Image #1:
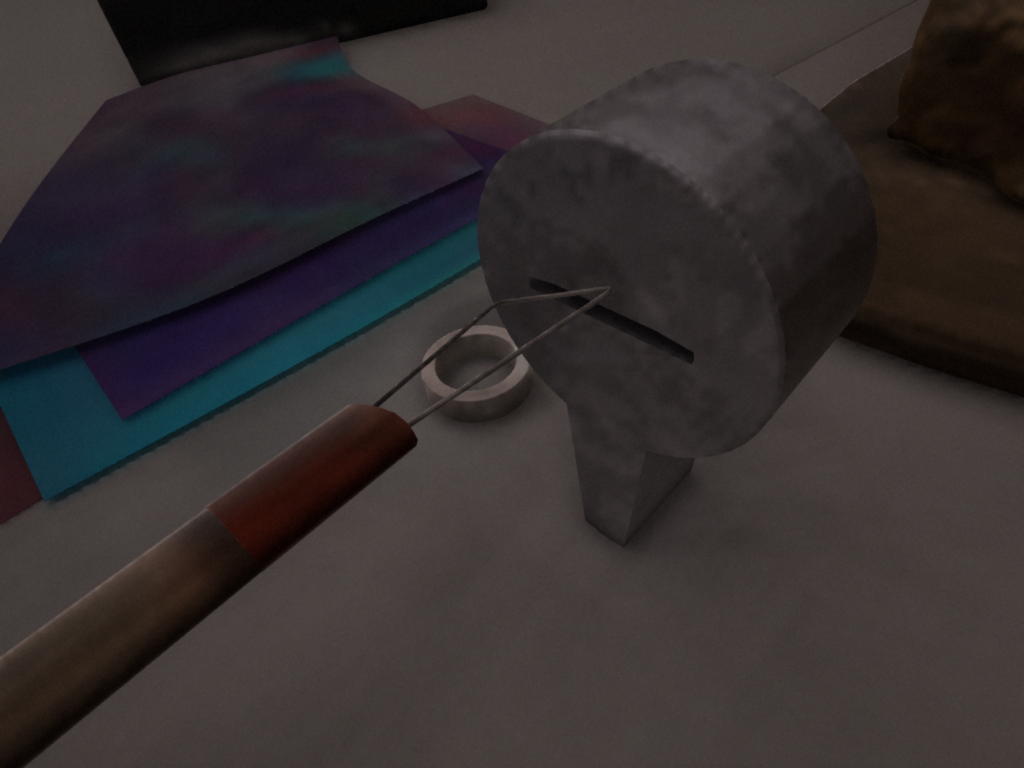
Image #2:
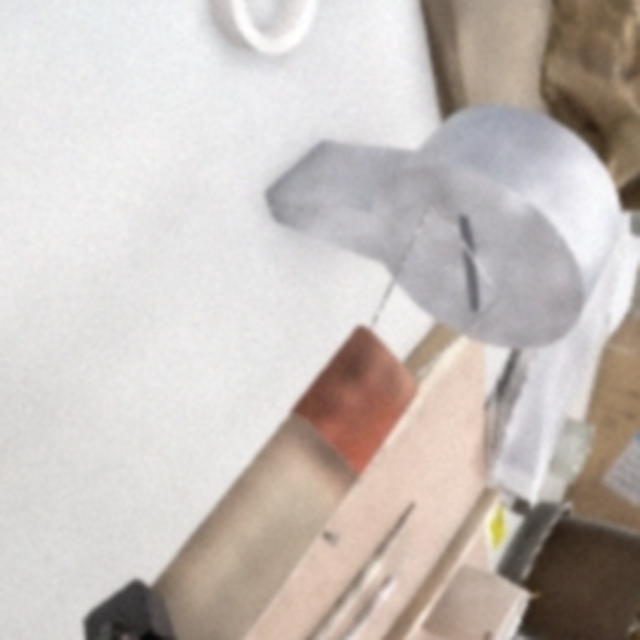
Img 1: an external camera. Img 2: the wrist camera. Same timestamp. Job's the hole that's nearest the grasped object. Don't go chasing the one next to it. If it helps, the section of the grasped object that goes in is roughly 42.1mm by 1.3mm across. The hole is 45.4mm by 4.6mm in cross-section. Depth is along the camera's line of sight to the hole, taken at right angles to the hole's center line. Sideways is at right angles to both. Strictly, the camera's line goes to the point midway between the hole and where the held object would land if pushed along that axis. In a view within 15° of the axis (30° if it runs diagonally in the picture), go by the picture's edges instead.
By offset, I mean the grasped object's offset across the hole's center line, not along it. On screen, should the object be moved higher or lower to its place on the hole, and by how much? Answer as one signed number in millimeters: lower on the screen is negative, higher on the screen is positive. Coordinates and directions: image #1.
-11.1 mm
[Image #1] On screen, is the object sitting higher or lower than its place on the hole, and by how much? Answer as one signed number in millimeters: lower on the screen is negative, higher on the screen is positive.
+11.1 mm
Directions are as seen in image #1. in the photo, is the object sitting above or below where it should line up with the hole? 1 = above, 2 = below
1
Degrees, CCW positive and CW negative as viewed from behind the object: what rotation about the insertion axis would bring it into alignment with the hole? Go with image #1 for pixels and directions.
-29°
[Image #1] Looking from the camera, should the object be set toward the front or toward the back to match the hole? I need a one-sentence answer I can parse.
It should be set toward the front.
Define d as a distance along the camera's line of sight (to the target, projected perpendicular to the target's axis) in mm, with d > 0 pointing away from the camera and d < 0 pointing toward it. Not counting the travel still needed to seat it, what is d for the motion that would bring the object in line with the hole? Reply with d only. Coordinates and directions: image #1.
-5.8
